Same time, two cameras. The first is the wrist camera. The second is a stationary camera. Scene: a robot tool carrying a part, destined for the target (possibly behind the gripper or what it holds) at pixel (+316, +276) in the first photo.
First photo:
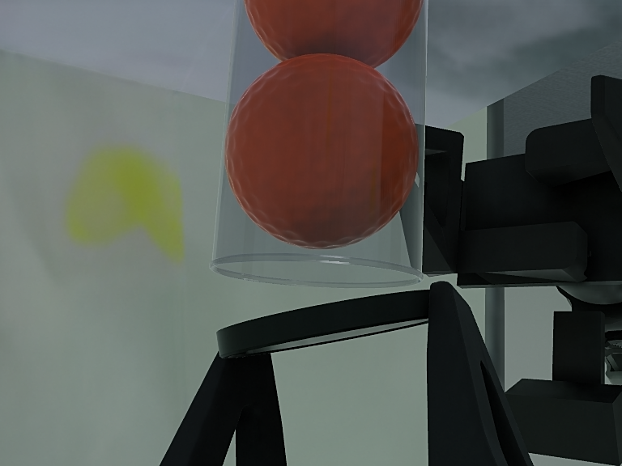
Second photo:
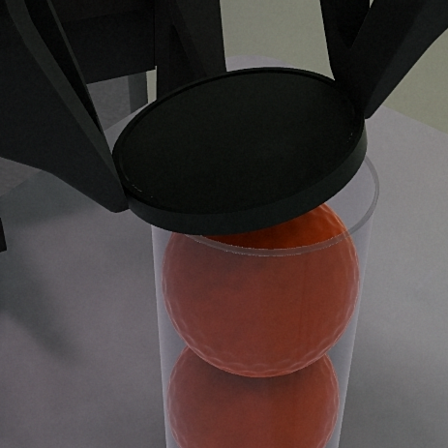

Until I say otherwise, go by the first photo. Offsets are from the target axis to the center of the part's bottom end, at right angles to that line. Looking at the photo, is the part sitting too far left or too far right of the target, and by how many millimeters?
Too far right, 3 mm

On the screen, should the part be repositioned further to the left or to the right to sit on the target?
It should be repositioned further to the left.

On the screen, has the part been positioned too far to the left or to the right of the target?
It has been positioned too far to the right.

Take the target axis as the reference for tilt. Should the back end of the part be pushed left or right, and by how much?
Left, 13°

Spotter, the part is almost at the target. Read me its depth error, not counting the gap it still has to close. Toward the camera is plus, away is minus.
+5 mm

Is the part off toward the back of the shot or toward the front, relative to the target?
Toward the front

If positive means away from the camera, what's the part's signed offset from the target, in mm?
-5 mm
